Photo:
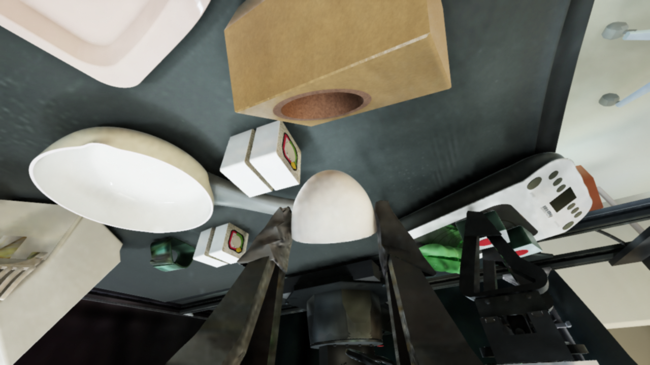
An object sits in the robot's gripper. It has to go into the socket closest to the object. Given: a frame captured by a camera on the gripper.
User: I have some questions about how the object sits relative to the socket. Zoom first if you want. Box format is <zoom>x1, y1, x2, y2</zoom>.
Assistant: <zoom>200, 70, 420, 290</zoom>
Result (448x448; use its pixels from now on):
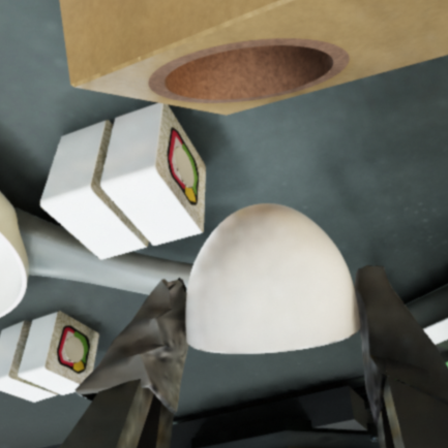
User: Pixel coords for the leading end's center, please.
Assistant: [261, 203]
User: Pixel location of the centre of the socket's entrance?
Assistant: [249, 76]
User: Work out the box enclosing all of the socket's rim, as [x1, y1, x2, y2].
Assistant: [164, 45, 333, 99]
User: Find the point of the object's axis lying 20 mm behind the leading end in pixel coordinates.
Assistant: [269, 290]
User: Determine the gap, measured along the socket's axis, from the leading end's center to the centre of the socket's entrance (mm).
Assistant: 29 mm
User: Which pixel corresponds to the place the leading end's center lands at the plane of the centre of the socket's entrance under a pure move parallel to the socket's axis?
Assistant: [245, 76]
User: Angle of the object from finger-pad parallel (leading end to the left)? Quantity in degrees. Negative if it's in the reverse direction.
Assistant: 3
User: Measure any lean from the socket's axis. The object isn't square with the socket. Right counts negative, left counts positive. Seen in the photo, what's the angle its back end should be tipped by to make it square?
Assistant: -2°
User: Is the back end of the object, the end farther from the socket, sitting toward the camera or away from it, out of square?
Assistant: Toward the camera
